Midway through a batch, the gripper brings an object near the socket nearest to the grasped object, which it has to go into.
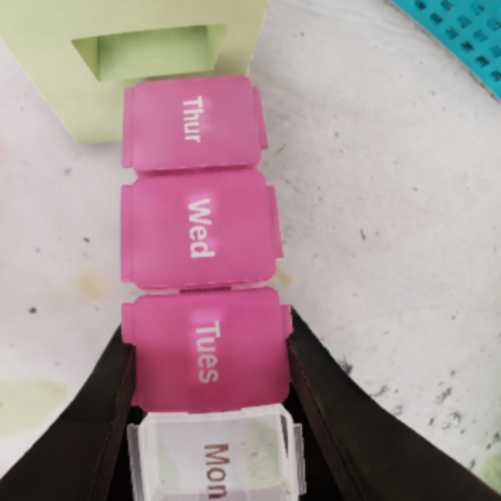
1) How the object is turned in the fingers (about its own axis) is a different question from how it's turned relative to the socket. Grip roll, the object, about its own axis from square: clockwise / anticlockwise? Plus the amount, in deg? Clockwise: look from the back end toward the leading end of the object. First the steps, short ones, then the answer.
Across its leading end, its midline runs from (140, 102) to (246, 94)
Square in the fingers, that would run from (140, 101) to (246, 95)
So it's rolled about 1° anticlockwise
=> 1° anticlockwise
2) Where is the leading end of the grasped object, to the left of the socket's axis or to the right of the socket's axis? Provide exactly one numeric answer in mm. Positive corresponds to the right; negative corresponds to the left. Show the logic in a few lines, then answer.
Leading end at (193, 98), socket at (152, 55)
Gap along the axis ≈ 5.3 mm
Pushed straight in, it lands at (191, 83)
Its miss has a component of 35.3 px to the right
Scale that way ≈ 3.48 px/mm
Offset = 35.3 / 3.48 = 10.1 mm
=> 10.1
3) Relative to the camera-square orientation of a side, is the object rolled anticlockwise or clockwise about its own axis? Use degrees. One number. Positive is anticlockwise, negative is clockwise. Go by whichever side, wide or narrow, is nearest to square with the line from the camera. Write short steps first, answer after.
Across its leading end, its midline runs from (140, 102) to (246, 94)
Square to the camera, that would run from (140, 102) to (246, 95)
So it's rolled about 1° anticlockwise
=> 1
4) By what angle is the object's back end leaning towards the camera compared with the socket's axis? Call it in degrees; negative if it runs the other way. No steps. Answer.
9
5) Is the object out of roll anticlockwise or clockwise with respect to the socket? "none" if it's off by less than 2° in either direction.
Anticlockwise
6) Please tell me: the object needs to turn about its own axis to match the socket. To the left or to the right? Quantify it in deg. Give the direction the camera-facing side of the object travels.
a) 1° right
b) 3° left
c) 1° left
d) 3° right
d
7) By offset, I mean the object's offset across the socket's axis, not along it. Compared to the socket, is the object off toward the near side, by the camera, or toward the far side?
Toward the far side, 19.3 mm.
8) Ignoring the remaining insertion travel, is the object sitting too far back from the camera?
Yes.
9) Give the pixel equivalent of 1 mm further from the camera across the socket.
2.0
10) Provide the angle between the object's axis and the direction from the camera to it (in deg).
57
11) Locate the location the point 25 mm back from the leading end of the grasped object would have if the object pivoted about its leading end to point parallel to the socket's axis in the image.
(204, 178)
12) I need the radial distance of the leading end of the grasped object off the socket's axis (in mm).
21.8
